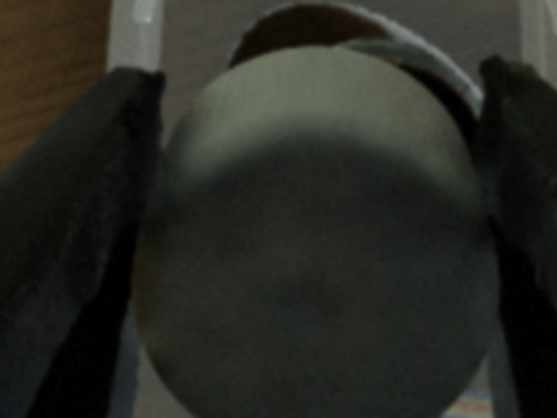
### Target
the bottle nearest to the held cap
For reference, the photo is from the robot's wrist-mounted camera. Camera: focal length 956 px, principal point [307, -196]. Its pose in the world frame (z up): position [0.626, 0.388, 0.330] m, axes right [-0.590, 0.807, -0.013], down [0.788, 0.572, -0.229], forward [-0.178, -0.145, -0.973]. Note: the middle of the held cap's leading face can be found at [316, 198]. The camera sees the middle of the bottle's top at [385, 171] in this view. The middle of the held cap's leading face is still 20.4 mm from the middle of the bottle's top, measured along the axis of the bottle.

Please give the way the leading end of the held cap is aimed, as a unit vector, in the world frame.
[-0.28, -0.20, -0.94]
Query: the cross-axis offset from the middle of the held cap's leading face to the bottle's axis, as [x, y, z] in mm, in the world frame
[-4.4, 6.6, 0.0]
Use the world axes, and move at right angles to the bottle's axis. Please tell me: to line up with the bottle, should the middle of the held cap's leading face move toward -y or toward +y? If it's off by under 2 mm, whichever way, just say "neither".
+y
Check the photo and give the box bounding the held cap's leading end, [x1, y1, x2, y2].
[157, 45, 475, 346]
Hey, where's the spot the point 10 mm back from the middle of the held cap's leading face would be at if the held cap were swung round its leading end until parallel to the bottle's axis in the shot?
[315, 218]
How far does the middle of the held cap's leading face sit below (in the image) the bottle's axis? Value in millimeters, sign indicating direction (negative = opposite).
-0.3
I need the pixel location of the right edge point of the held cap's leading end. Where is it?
[475, 199]
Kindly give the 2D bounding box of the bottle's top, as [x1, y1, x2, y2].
[277, 60, 493, 288]
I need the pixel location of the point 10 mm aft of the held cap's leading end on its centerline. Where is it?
[315, 260]
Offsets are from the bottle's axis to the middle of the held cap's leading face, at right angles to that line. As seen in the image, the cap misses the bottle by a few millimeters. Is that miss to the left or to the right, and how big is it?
To the left, 7.9 mm
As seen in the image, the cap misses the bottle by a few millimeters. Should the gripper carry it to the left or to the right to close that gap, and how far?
To the right, 7.9 mm
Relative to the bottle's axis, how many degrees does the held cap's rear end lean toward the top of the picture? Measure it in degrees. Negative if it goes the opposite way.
-20
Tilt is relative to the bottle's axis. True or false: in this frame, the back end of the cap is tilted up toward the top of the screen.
False
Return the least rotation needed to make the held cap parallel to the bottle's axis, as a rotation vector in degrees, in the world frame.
[12, -16, 0]
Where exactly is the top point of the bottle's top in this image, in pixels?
[383, 59]
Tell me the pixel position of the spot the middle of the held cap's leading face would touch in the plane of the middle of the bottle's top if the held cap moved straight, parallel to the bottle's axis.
[317, 168]
